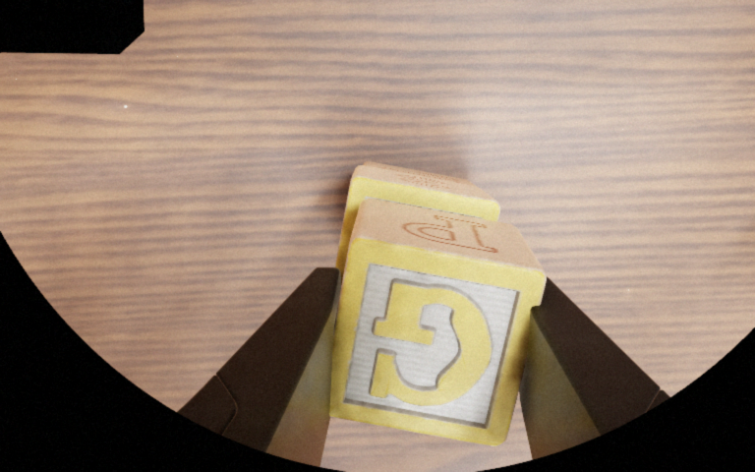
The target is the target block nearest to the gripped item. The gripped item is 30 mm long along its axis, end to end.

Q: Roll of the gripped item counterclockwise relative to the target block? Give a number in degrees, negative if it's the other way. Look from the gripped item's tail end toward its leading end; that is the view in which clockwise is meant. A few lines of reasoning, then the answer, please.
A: Across its leading end, its midline runs from (348, 271) to (501, 300)
Matched to the target block, that would run from (348, 271) to (501, 300)
So it's rolled about 0°
So: 0

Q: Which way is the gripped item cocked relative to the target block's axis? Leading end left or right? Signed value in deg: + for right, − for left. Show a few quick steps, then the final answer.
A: Leading end at (425, 285)
20 mm back along its center line: (428, 322)
If it were straight, that would be at (432, 313)
The difference has a component of 4.2 px left
At about 6.06 px/mm, that's 4.2 / 6.06 = 0.7 mm
Its tail end leans asin(0.7 / 20) = 2° that way, so its leading end points right
So: 2

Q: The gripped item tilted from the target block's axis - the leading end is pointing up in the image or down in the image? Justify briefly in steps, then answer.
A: Leading end at (425, 285)
20 mm back along its center line: (428, 322)
If it were straight, that would be at (432, 313)
The difference has a component of 9.6 px down in the image
At about 5.88 px/mm, that's 9.6 / 5.88 = 1.6 mm
Its tail end leans asin(1.6 / 20) = 5° that way, so its leading end points up in the image
So: up

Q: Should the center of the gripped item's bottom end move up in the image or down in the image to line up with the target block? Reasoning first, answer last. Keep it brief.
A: Leading end at (425, 285), target block at (412, 262)
Gap along the axis ≈ 5.0 mm
Pushed straight on, it lands at (423, 280)
Its miss has a component of 17.6 px down in the image
Scale that way ≈ 4.97 px/mm
Offset = 17.6 / 4.97 = 3.5 mm
So: up

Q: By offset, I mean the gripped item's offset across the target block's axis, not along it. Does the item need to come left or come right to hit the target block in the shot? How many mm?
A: Left, 2.1 mm

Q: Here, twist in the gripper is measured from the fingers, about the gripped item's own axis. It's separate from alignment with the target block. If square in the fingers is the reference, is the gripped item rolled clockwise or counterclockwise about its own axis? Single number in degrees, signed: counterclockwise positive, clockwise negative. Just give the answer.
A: -9
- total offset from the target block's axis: 4.1 mm
